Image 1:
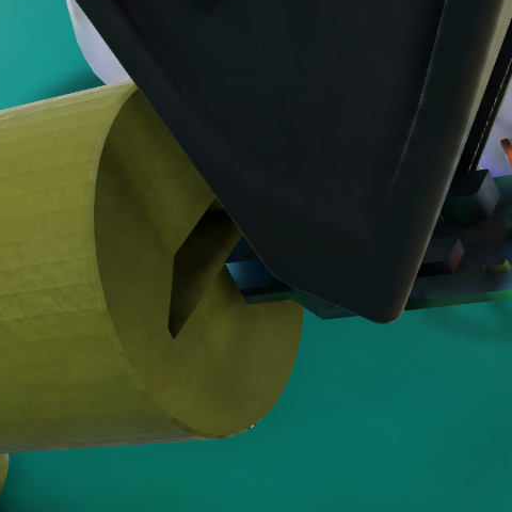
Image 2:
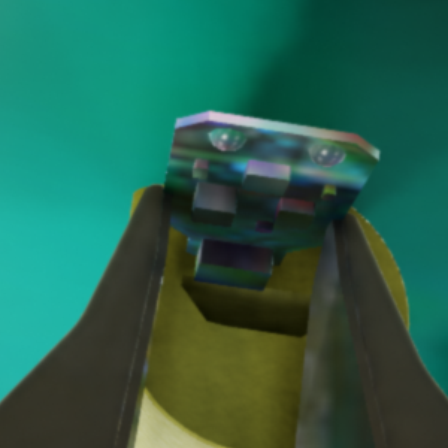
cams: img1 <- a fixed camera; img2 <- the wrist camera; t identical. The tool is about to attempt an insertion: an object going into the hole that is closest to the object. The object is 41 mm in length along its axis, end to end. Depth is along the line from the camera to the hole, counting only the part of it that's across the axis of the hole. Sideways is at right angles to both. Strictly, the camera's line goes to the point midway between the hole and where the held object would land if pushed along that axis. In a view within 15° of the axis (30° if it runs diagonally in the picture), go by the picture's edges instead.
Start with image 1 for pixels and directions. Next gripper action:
Move the object 1 mm toward the top of the picture and 7 mm to the near side. Then push it straight in.
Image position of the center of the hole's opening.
(205, 251)
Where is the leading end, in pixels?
(248, 255)
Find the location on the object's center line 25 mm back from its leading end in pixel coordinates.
(478, 223)
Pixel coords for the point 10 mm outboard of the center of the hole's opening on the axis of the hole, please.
(292, 238)
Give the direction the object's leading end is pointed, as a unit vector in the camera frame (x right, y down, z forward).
[-0.71, 0.17, 0.68]
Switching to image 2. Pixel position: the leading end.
(230, 270)
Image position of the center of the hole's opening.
(265, 309)
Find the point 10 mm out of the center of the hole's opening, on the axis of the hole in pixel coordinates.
(278, 287)
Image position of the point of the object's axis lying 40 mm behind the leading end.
(280, 144)
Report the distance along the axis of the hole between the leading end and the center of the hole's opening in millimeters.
1 mm
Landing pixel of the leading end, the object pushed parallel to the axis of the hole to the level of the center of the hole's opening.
(229, 271)
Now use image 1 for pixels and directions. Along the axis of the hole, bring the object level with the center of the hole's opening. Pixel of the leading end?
(242, 256)
